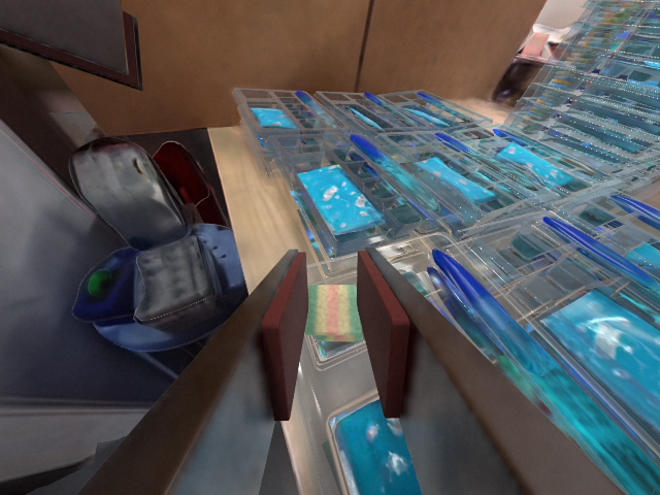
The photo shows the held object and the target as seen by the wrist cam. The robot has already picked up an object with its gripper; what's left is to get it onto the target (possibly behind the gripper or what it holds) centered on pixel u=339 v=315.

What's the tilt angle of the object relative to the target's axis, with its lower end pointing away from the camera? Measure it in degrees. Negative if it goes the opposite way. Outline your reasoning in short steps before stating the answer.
Lower end at [332, 309]
10 mm back along its center line: [332, 294]
If it were straight, that would be at [335, 298]
The difference has a component of 2.9 px away from the camera
At about 2.49 px/mm, that's 2.9 / 2.49 = 1.2 mm
Its top leans asin(1.2 / 10) = 7° that way, so its lower end points toward the camera
Answer: -7

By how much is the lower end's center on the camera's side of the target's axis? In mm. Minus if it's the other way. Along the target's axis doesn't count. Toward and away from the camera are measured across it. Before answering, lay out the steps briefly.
Lower end at [332, 309], target at [339, 315]
Gap along the axis ≈ 14.1 mm
Pushed straight on, it lands at [329, 321]
Its miss has a component of 9.3 px toward the camera
Scale that way ≈ 2.12 px/mm
Offset = 9.3 / 2.12 = 4.4 mm
Answer: 4.4

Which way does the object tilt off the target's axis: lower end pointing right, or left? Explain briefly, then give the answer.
Lower end at [332, 309]
10 mm back along its center line: [332, 294]
If it were straight, that would be at [335, 298]
The difference has a component of 4.4 px left
At about 2.74 px/mm, that's 4.4 / 2.74 = 1.6 mm
Its top leans asin(1.6 / 10) = 9° that way, so its lower end points right
Answer: right

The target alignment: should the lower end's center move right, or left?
right
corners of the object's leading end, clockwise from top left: [309, 288], [355, 288], [361, 336], [304, 336]
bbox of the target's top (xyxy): [316, 293, 363, 340]
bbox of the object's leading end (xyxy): [304, 288, 361, 336]
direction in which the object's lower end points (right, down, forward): [0.01, 0.76, 0.65]
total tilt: 12°
